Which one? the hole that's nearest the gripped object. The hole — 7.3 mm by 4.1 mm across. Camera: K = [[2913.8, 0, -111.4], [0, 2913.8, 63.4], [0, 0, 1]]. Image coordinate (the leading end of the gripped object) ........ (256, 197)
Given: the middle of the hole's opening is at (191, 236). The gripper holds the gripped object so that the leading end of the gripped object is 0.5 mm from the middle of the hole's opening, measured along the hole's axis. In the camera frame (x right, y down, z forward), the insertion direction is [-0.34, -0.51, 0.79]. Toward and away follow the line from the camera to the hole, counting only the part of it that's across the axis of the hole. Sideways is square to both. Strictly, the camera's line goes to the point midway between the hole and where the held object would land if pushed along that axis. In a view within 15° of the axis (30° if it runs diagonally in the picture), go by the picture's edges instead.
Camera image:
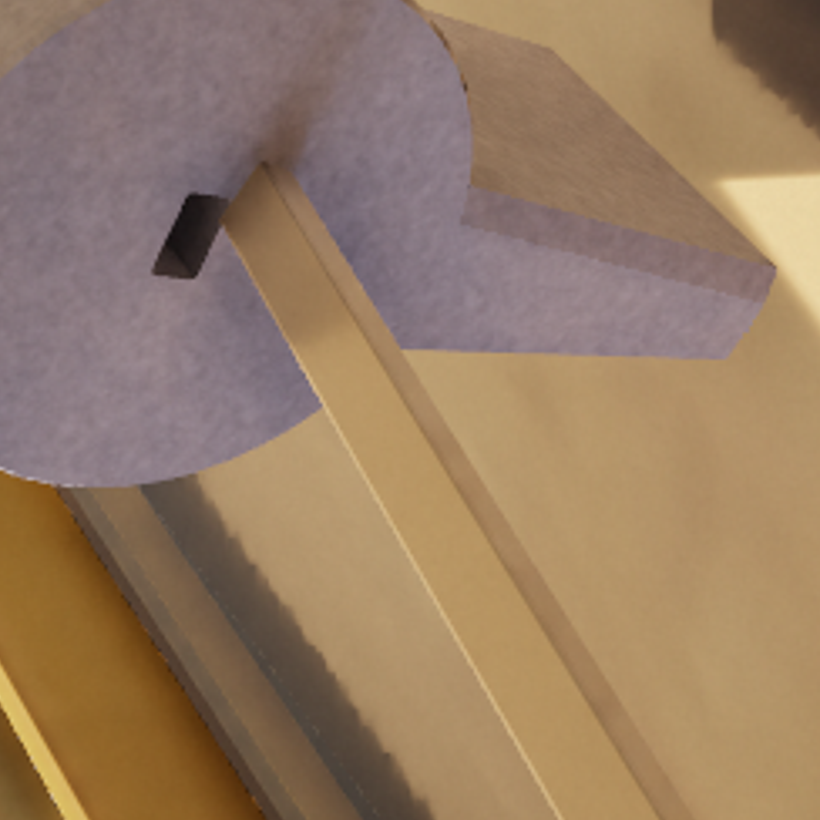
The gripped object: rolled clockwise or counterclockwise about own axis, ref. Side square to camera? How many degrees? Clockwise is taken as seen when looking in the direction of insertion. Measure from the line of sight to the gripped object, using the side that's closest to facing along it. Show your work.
Across its leading end, its midline runs from (234, 229) to (278, 166)
Square to the camera, that would run from (221, 219) to (290, 176)
So it's rolled about 29° counterclockwise
Answer: 29° counterclockwise
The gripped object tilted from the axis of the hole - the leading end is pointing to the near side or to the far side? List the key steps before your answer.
If it were straight, the gripped object would be seen about 44° from end-on
It's seen about 38° from end-on
Its tail end leans 44 - 38 = 6° to the near side, so its leading end points to the far side
Answer: far side
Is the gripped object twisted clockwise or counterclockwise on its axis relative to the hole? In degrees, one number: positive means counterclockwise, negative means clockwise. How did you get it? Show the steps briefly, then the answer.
Across its leading end, its midline runs from (234, 229) to (278, 166)
Matched to the hole, that would run from (240, 231) to (272, 164)
So it's rolled about 10° clockwise
Answer: -10
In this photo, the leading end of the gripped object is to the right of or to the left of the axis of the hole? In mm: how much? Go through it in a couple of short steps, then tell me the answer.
Leading end at (256, 197), hole at (191, 236)
Gap along the axis ≈ 0.5 mm
Pushed straight in, it lands at (253, 194)
Its miss has a component of 74.7 px right
Scale that way ≈ 13.61 px/mm
Offset = 74.7 / 13.61 = 5.5 mm
Answer: 5.5 mm right
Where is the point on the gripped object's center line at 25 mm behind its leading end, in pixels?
(379, 394)
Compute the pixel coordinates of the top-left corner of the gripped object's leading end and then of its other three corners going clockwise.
(261, 158), (295, 173), (251, 236), (217, 222)
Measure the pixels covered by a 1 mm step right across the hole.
13.6
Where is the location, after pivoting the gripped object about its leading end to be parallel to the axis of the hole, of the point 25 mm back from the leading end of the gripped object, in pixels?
(420, 401)
